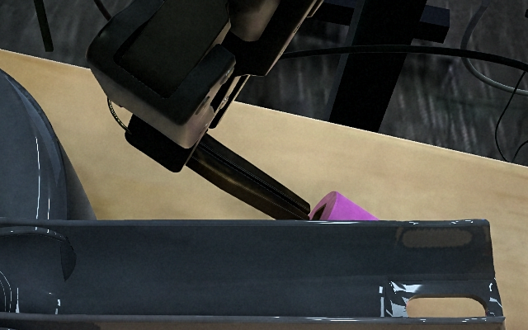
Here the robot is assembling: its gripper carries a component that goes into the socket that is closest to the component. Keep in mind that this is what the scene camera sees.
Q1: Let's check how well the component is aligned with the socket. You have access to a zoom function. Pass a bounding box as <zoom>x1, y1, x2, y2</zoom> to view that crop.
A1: <zoom>160, 120, 330, 290</zoom>
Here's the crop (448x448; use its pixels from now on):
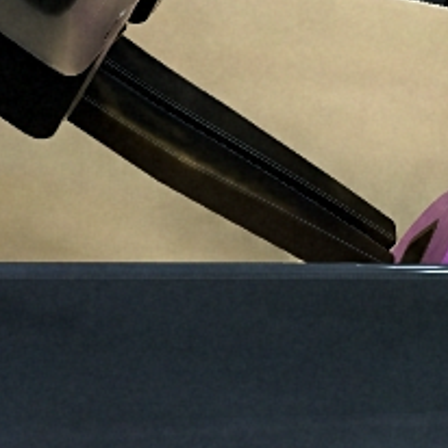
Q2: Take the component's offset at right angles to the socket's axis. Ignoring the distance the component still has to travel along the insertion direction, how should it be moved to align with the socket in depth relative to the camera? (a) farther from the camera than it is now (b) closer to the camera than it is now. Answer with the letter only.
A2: b
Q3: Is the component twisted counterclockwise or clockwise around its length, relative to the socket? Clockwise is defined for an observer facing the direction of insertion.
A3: Counterclockwise
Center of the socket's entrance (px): (402, 277)
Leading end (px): (386, 265)
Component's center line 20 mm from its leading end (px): (261, 181)
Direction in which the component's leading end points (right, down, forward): [0.82, 0.55, 0.16]
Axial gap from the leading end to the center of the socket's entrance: 2.1 mm
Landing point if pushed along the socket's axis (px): (400, 274)
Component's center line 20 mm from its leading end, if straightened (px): (259, 183)
